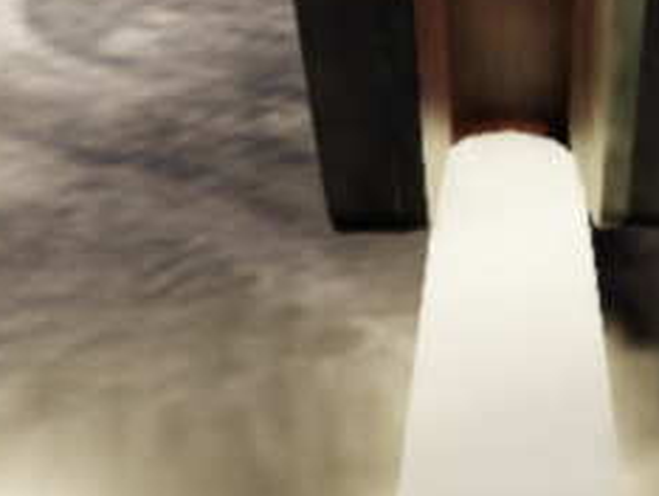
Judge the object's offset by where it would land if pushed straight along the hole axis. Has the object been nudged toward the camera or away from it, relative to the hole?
Toward it
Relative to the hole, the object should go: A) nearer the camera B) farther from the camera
B
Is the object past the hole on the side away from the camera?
No
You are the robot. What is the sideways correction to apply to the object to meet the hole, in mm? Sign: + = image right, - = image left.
-2.0 mm
